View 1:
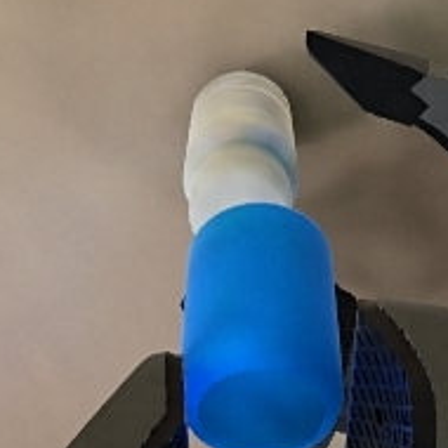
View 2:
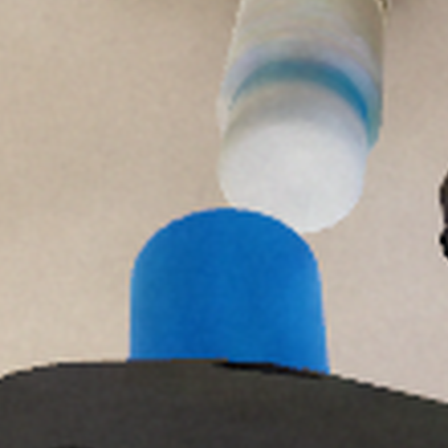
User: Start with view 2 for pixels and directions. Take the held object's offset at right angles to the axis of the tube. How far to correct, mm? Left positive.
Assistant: -6.3 mm
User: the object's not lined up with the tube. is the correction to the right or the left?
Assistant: to the right
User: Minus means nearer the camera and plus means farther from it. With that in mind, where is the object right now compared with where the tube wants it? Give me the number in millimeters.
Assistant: -3.6 mm
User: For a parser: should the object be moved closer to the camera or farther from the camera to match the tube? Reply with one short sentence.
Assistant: It should be moved farther from the camera.
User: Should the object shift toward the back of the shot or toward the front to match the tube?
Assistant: Toward the back
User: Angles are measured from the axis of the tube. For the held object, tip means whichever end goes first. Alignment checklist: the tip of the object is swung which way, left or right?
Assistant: left
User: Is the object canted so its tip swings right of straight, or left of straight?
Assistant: Left
